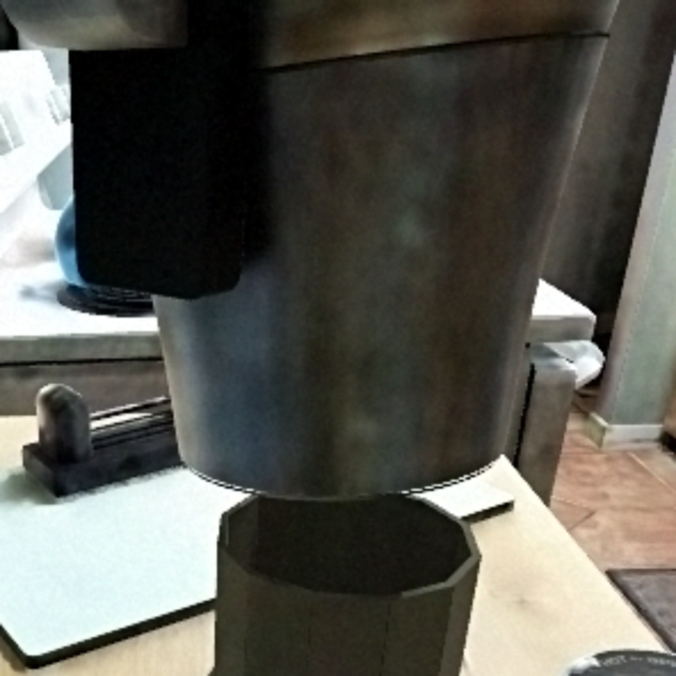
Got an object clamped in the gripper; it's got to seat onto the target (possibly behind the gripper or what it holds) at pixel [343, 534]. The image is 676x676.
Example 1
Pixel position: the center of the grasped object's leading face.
(334, 444)
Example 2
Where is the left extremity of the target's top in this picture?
(216, 523)
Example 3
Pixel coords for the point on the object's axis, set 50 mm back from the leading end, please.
(339, 89)
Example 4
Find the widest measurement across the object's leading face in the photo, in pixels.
326 px
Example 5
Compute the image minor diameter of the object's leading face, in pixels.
101 px
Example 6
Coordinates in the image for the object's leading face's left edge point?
(180, 445)
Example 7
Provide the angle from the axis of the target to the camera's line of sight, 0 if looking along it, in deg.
63 degrees
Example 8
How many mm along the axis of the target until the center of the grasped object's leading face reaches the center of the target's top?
18.2 mm
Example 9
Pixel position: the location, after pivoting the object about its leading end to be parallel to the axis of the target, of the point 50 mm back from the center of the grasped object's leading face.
(366, 87)
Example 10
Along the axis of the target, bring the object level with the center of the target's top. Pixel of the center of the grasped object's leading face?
(325, 546)
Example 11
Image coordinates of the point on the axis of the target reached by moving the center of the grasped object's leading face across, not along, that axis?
(353, 433)
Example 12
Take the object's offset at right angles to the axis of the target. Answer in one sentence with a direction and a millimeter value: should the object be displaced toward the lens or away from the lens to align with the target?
It should be displaced 5.0 mm away from the lens.
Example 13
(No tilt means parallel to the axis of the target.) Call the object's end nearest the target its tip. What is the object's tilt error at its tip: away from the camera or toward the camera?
The tip is off by 4° toward the camera.
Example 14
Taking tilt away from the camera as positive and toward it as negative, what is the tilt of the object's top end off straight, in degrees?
+4°
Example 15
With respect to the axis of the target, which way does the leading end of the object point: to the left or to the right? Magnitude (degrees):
Right, 4 degrees
